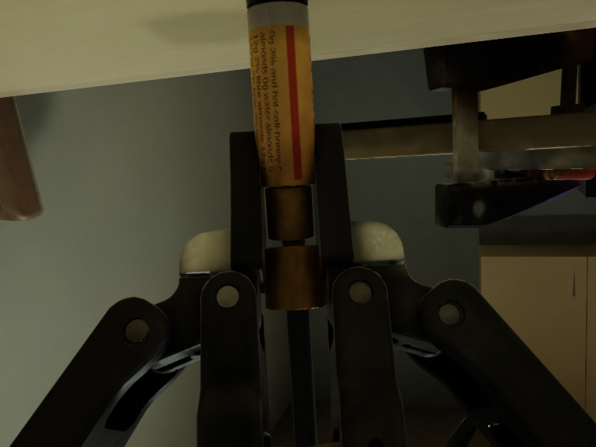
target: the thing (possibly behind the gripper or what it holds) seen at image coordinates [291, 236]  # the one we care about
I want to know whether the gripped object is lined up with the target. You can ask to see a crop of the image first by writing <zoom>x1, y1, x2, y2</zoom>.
<zoom>210, 210, 340, 340</zoom>
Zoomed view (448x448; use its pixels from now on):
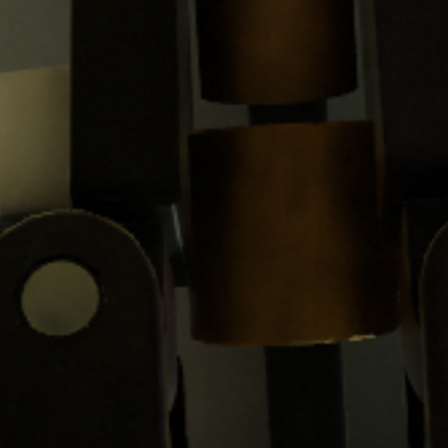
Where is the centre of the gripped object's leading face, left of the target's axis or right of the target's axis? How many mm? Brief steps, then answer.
Leading end at (283, 125), target at (279, 91)
Gap along the axis ≈ 2.5 mm
Pushed straight on, it lands at (281, 92)
Its miss has a component of 2.0 px right
Scale that way ≈ 13.6 px/mm
Offset = 2.0 / 13.6 = 0.1 mm
Answer: 0.1 mm right
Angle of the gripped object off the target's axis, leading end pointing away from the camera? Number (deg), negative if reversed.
11
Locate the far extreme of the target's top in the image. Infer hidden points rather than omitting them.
(278, 80)
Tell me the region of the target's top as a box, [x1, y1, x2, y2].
[200, 79, 357, 105]
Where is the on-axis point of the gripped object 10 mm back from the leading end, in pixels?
(291, 262)
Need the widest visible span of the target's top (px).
157
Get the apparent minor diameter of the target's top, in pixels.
24
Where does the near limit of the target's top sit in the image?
(280, 104)
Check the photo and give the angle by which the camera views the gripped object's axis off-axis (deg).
89
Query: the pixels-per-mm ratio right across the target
13.6
